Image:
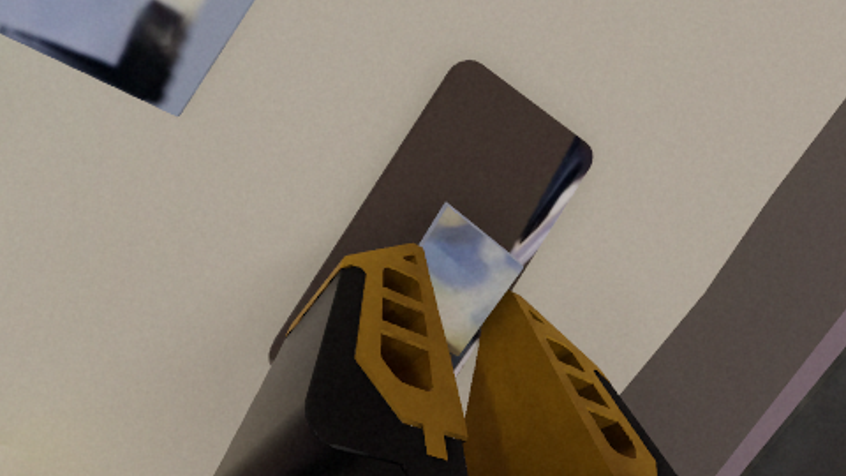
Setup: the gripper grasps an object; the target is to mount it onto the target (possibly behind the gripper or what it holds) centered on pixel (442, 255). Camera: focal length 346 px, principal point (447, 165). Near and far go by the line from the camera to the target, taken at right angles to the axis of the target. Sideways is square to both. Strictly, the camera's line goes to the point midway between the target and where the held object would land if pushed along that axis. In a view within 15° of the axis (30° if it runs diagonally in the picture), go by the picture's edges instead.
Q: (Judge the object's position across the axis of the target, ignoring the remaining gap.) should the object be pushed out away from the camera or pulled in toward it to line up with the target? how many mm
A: pulled in toward the camera, 3.3 mm

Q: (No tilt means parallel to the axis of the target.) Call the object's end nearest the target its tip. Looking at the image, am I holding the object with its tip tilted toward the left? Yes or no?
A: No

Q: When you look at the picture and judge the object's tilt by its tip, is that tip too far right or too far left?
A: The tip is too far right.

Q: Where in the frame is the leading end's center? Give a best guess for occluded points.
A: (451, 280)

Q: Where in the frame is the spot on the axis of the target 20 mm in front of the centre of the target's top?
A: (456, 282)

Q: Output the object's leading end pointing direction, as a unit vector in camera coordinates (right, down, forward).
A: [-0.18, -0.28, 0.94]

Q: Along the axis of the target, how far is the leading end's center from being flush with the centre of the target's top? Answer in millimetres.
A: 12.3 mm

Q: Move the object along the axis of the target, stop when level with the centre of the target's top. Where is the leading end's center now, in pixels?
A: (443, 263)
